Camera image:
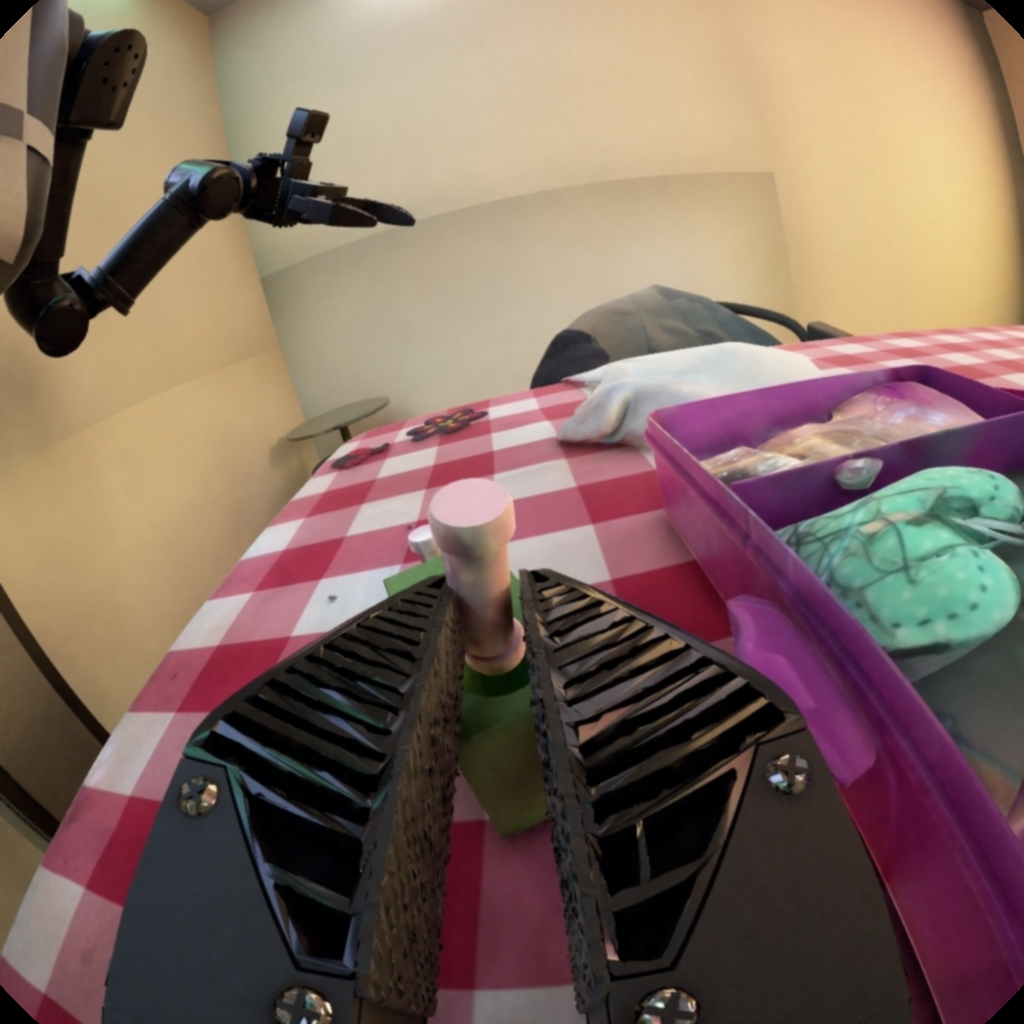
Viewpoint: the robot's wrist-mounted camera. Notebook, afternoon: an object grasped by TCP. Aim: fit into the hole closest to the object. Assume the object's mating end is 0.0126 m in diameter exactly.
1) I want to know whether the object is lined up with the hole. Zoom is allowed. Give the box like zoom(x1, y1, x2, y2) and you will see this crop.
zoom(210, 440, 580, 810)
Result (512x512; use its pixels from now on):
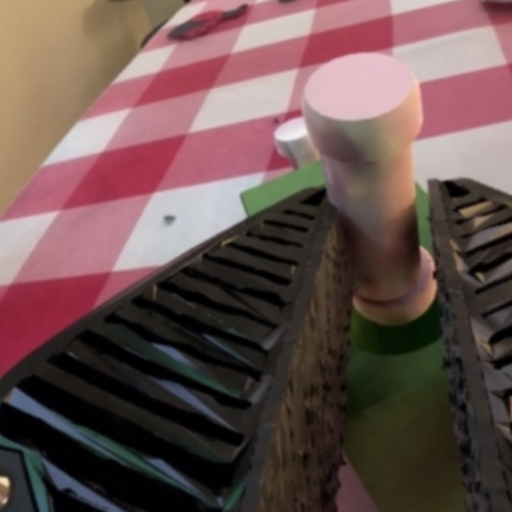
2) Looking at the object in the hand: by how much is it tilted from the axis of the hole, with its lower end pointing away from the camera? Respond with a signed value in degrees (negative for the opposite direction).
15
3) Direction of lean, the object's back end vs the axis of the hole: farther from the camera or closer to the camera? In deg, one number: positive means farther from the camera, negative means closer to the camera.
-15
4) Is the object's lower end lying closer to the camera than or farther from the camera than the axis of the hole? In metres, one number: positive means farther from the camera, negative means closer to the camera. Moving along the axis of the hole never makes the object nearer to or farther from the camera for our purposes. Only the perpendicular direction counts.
0.0017
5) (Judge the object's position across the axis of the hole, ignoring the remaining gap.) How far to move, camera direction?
1.7 mm toward the camera.
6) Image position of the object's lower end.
(394, 293)
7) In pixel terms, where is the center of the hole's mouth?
(402, 309)
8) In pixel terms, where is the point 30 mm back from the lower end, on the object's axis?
(371, 147)
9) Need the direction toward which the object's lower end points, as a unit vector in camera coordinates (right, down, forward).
[0.06, 0.76, 0.64]
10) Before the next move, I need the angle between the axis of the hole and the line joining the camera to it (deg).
47°
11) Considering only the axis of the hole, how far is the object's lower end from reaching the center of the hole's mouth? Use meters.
0.0020 m
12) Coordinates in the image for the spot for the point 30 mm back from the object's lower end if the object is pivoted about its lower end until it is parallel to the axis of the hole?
(334, 117)
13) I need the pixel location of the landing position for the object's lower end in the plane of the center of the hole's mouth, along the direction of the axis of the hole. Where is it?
(397, 302)
